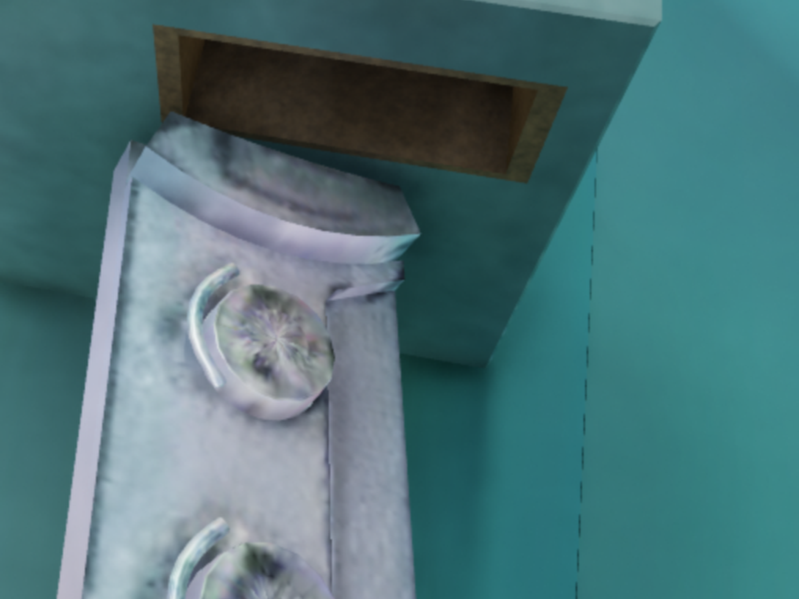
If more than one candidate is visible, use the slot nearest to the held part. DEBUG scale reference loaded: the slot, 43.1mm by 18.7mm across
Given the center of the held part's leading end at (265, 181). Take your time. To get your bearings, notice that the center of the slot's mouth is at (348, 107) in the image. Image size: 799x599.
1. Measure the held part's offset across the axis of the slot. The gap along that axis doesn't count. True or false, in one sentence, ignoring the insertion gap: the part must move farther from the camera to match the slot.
False, it must not move farther from the camera.
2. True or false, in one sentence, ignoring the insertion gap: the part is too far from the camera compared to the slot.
True, it is too far from the camera.
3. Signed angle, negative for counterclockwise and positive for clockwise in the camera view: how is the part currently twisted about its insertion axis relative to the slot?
22.7°
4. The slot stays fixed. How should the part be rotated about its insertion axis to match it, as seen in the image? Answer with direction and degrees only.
counterclockwise 22.7 degrees
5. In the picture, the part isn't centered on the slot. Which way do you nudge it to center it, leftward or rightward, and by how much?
Rightward, 8.6 mm
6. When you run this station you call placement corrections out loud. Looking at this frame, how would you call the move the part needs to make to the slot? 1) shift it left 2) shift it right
2
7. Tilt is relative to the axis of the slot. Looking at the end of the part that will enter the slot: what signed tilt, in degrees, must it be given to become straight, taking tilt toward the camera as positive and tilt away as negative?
10.0°
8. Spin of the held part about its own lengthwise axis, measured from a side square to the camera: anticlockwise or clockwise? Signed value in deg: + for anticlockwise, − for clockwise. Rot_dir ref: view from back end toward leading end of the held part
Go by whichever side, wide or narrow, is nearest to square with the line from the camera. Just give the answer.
-24.5
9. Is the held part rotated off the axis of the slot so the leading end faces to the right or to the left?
left
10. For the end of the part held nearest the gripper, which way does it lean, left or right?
right
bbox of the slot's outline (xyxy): [178, 35, 538, 174]
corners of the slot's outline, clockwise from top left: (178, 35), (538, 90), (505, 174), (183, 122)
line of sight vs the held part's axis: 48.9°
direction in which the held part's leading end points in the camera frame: [0.04, -0.77, 0.64]
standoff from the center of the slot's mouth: 5.5 mm
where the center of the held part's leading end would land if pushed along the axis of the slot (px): (273, 147)
